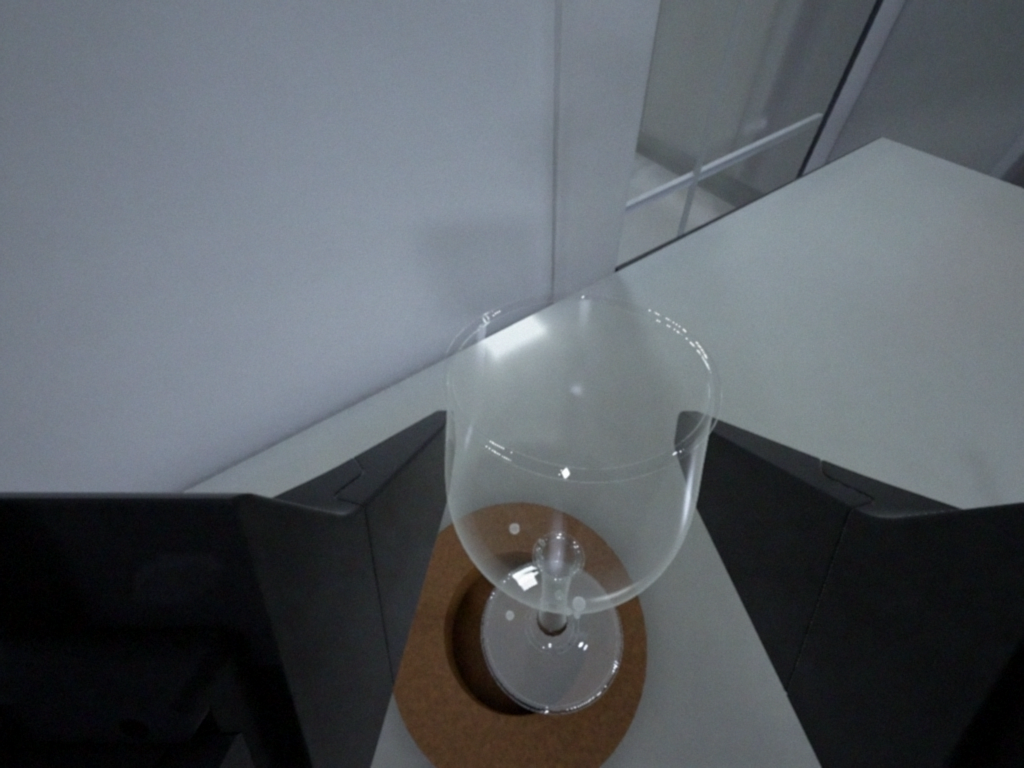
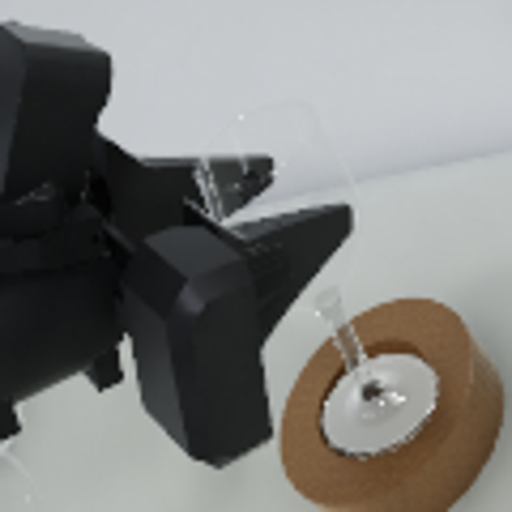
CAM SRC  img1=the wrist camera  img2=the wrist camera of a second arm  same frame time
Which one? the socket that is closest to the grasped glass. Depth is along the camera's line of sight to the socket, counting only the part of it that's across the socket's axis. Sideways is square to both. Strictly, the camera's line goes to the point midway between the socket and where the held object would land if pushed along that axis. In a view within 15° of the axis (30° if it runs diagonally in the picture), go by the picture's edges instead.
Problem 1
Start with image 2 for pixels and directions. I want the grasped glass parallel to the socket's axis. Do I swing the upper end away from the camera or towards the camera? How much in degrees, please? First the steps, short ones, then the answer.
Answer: If it were straight, the grasped glass would be seen about 48° from end-on
It's seen about 48° from end-on
Its upper end leans 48 - 48 = 0°
Answer: 0°

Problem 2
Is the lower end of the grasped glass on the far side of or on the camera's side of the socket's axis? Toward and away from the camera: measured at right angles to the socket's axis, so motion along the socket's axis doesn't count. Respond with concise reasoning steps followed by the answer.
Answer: Leading end at (380, 406), socket at (371, 396)
Gap along the axis ≈ 5.1 mm
Pushed straight in, it lands at (386, 412)
Its miss has a component of 22.2 px towards the camera
Scale that way ≈ 1.52 px/mm
Offset = 22.2 / 1.52 = 14.6 mm
Answer: Camera's side
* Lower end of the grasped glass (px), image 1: (551, 629)
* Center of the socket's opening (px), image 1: (515, 626)
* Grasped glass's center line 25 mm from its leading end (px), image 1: (553, 605)
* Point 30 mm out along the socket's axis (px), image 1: (511, 614)
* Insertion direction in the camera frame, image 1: [0.06, 0.59, 0.81]
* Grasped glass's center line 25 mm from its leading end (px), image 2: (359, 366)
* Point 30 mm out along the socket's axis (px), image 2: (336, 358)
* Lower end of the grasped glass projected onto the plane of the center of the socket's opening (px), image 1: (550, 631)
